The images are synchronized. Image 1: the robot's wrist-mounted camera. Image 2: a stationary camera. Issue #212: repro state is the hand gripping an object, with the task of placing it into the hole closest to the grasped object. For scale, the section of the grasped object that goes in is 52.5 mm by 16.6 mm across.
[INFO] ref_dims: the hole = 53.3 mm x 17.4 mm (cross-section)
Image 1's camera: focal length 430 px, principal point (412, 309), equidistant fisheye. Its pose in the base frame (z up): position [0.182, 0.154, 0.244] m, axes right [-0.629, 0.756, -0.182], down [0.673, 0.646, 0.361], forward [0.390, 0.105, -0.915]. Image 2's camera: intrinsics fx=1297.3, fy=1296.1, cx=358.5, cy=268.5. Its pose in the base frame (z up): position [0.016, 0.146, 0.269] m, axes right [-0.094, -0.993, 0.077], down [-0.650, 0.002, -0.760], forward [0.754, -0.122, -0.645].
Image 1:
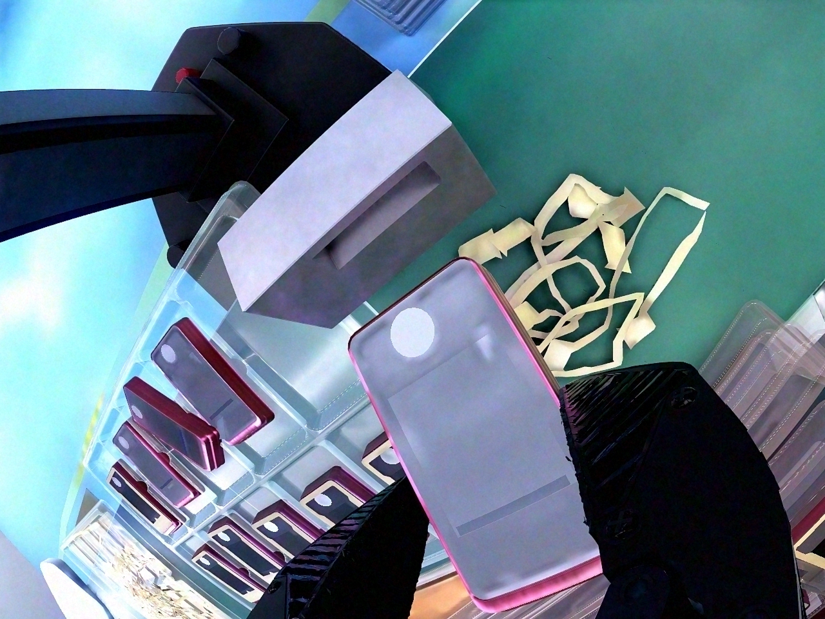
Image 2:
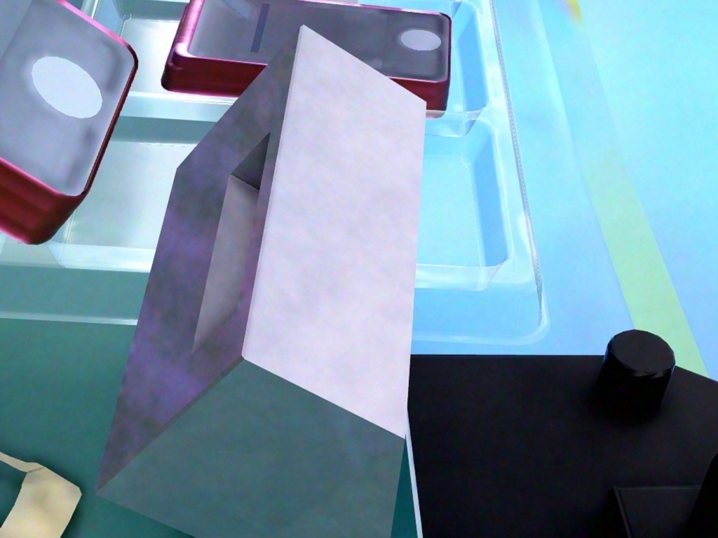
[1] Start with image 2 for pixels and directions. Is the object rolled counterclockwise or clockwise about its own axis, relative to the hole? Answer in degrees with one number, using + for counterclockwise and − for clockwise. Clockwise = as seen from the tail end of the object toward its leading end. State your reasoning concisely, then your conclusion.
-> Across its leading end, its midline runs from (77, 173) to (117, 125)
Matched to the hole, that would run from (78, 172) to (117, 126)
So it's rolled about 2° counterclockwise
Final answer: 2

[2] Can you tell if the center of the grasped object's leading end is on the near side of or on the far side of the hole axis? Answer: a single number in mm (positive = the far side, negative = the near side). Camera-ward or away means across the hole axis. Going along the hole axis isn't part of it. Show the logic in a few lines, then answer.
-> Image 2: leading end at (97, 150), hole at (232, 237)
Image 1: leading end at (411, 300), hole at (377, 219)
Let g be the gap along the axis, d the offset away from image 2's camera, and s the offset downward in image 2
s ≈ -2.6 mm
In image 2 it looks 32.6 mm out along the axis: 0.96 g + 0.29 d = 32.6
In image 1 it looks -5.5 mm across the axis (right is positive): -0.55 d + 0.84 s = -5.5
Solving: g = 32.1 mm, d = 6.0 mm
Final answer: 6.0

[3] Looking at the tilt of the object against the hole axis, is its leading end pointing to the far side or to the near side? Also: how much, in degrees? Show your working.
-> If it were straight, the object would be seen about 80° from end-on
It's seen about 81° from end-on
Its tail end leans 81 - 80 = 1° to the far side, so its leading end points to the near side
Final answer: Near side, 1°

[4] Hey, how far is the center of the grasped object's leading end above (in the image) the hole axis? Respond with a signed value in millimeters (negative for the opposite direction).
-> 2.6

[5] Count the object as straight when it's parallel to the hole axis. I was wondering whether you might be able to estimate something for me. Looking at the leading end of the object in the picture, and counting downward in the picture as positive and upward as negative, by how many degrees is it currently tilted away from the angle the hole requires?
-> +3°
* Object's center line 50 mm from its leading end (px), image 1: (485, 435)
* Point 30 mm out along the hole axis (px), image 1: (419, 283)
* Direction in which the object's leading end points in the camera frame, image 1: [-0.44, -0.82, 0.37]
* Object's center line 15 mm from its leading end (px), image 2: (32, 110)
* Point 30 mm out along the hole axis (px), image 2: (105, 169)
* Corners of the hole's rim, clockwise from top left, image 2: (270, 130), (236, 312), (190, 356), (229, 175)
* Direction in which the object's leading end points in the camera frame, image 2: [0.79, 0.50, 0.36]
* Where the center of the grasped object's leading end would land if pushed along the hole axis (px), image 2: (231, 222)
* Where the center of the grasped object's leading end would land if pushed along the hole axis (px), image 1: (368, 231)

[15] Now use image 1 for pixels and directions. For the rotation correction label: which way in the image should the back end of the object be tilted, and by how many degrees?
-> Right, 4°

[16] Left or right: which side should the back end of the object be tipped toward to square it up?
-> Right
